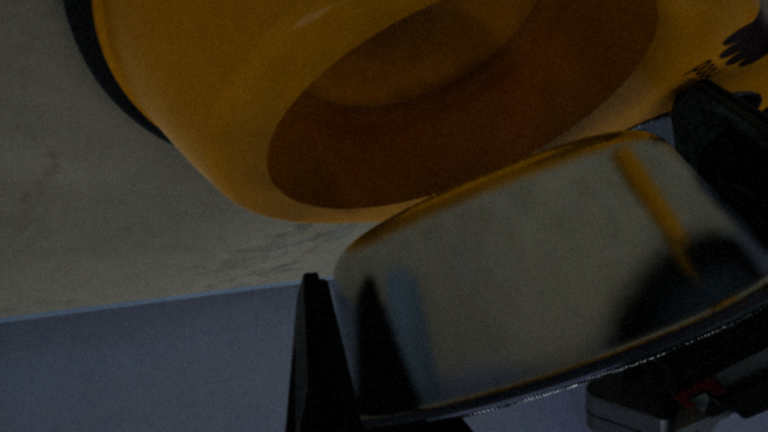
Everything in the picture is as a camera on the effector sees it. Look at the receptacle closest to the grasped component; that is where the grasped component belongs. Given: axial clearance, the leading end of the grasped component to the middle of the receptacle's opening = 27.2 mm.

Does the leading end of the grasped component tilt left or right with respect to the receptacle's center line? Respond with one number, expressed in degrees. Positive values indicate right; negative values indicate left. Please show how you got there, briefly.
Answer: Leading end at [482, 201]
30 mm back along its center line: [520, 291]
If it were straight, that would be at [519, 292]
The difference has a component of 1.2 px right
At about 3.39 px/mm, that's 1.2 / 3.39 = 0.4 mm
Its rear end leans asin(0.4 / 30) = 1° that way, so its leading end points left
So: -1
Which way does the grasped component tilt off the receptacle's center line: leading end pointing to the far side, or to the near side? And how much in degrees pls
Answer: 6° to the near side
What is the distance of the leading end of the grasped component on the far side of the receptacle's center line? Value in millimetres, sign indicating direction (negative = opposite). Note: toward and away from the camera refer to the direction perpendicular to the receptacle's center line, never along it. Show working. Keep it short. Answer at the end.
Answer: Leading end at [482, 201], receptacle at [457, 127]
Gap along the axis ≈ 27.2 mm
Pushed straight in, it lands at [452, 128]
Its miss has a component of 0.9 px to the near side
Scale that way ≈ 1.21 px/mm
Offset = 0.9 / 1.21 = 0.7 mm
So: -0.7
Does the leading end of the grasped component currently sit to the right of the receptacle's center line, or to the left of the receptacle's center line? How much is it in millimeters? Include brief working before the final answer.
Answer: Leading end at [482, 201], receptacle at [457, 127]
Gap along the axis ≈ 27.2 mm
Pushed straight in, it lands at [452, 128]
Its miss has a component of 5.2 px left
Scale that way ≈ 3.07 px/mm
Offset = 5.2 / 3.07 = 1.7 mm
So: 1.7 mm left
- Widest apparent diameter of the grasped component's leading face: 327 px
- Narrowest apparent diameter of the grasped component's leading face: 45 px
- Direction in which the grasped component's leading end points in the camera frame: [-0.35, -0.92, 0.18]
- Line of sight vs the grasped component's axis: 82°
